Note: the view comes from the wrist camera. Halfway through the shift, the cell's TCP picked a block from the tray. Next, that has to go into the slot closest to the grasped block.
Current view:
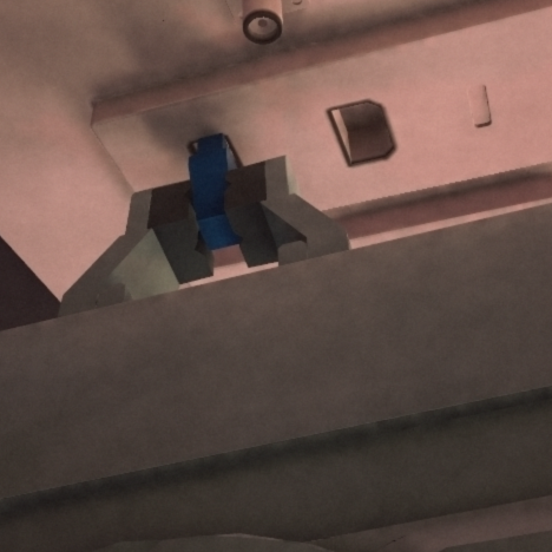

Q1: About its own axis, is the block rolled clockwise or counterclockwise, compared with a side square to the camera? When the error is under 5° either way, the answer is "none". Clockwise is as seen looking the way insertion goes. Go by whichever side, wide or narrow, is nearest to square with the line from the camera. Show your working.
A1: Across its leading end, its midline runs from [210, 166] to [234, 160]
Square to the camera, that would run from [209, 163] to [234, 163]
So it's rolled about 20° counterclockwise
Answer: Counterclockwise
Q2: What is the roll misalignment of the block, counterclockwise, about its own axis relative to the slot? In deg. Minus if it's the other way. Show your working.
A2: Across its leading end, its midline runs from [210, 166] to [234, 160]
Matched to the slot, that would run from [210, 167] to [234, 159]
So it's rolled about 1° clockwise
Answer: -1
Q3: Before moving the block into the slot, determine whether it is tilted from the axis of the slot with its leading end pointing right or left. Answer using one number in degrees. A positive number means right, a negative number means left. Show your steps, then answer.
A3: Leading end at [222, 163]
20 mm back along its center line: [221, 214]
If it were straight, that would be at [220, 226]
The difference has a component of 0.6 px right
At about 4.32 px/mm, that's 0.6 / 4.32 = 0.1 mm
Its tail end leans asin(0.1 / 20) = 0° that way
Answer: 0
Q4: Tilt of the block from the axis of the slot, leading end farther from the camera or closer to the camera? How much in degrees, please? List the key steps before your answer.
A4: If it were straight, the block would be seen about 47° from end-on
It's seen about 36° from end-on
Its tail end leans 47 - 36 = 11° closer to the camera, so its leading end points farther from the camera
Answer: Farther, 11°
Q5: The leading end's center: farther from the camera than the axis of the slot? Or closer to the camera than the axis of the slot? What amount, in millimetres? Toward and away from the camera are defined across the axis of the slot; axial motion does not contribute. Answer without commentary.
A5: Closer, 4.1 mm
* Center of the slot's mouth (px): [221, 166]
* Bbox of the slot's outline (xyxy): [191, 136, 250, 194]
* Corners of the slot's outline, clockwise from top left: [191, 144], [223, 136], [250, 187], [220, 194]
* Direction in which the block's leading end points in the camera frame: [-0.04, -0.61, 0.79]
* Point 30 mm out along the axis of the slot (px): [219, 262]
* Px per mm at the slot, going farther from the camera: 2.7
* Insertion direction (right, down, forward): [-0.02, -0.75, 0.66]
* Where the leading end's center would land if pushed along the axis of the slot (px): [222, 155]
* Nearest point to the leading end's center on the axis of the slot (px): [221, 174]
